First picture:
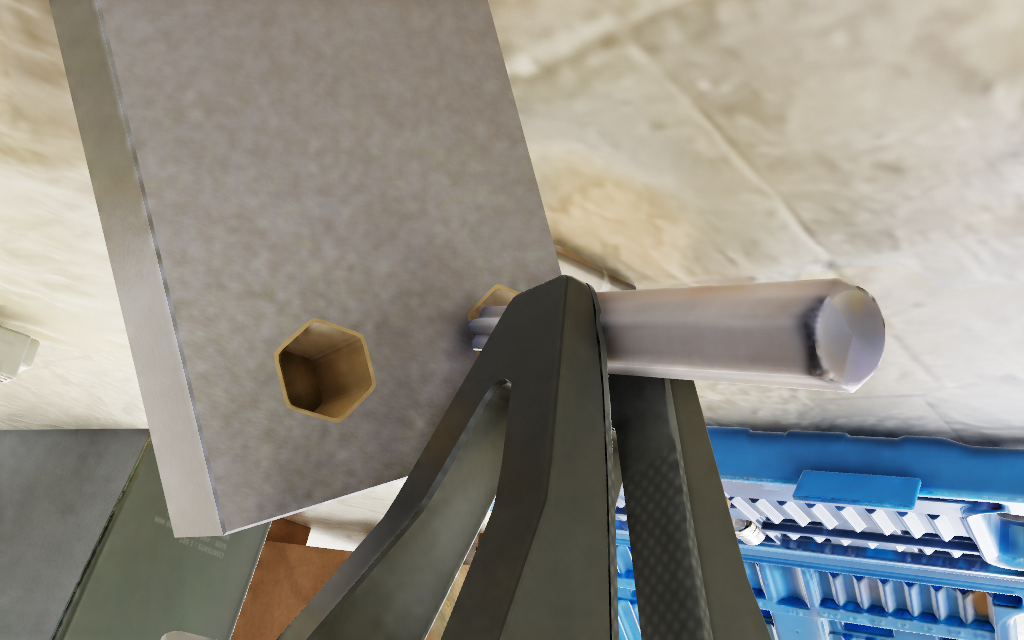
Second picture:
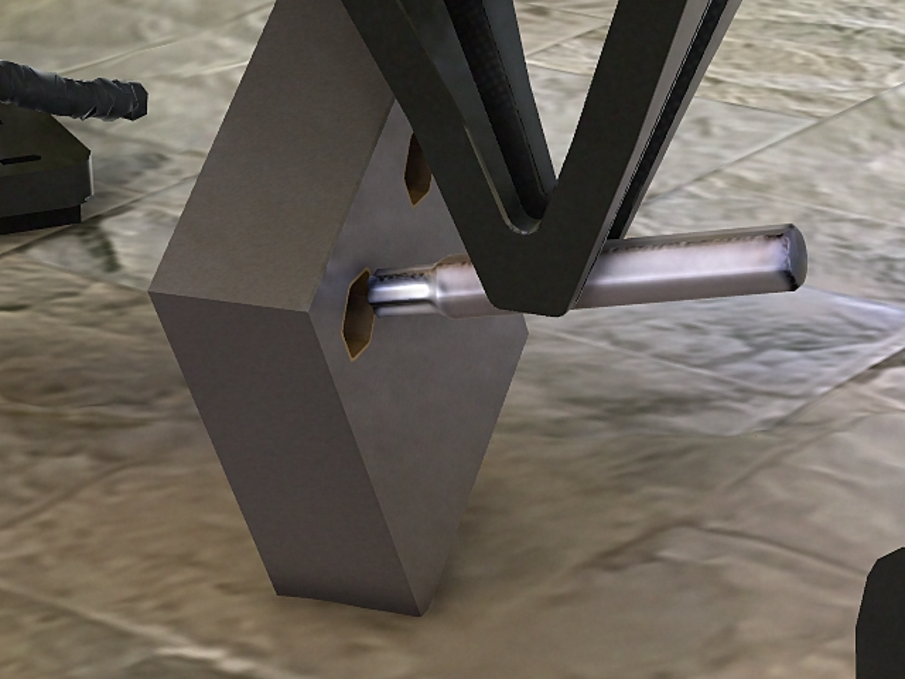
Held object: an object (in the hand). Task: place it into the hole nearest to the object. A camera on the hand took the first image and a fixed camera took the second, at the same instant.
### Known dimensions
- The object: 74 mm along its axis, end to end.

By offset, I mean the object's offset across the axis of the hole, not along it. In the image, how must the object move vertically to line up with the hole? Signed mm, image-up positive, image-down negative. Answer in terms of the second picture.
-3.7 mm

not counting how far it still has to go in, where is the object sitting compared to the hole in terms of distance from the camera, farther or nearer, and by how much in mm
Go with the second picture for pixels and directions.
farther, 3.1 mm

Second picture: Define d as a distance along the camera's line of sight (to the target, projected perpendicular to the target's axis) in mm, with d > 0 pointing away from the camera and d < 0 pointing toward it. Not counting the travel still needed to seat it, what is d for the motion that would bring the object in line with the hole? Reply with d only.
-3.1

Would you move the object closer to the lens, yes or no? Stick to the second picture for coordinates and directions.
Yes

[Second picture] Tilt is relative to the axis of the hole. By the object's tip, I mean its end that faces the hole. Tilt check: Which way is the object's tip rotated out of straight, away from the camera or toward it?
The tip is rotated 5° away from the camera.

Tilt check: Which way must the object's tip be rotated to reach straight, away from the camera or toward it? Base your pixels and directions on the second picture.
The tip must be rotated 5° toward the camera.

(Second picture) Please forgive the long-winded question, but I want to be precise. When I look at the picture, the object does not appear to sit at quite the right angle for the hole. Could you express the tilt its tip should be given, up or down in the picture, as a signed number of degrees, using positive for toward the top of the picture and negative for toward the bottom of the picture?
+11°

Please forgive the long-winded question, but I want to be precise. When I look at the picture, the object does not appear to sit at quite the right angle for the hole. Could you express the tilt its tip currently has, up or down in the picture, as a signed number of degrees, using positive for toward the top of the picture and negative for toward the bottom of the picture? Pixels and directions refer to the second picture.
-11°

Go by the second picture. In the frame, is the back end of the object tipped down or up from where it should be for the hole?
up
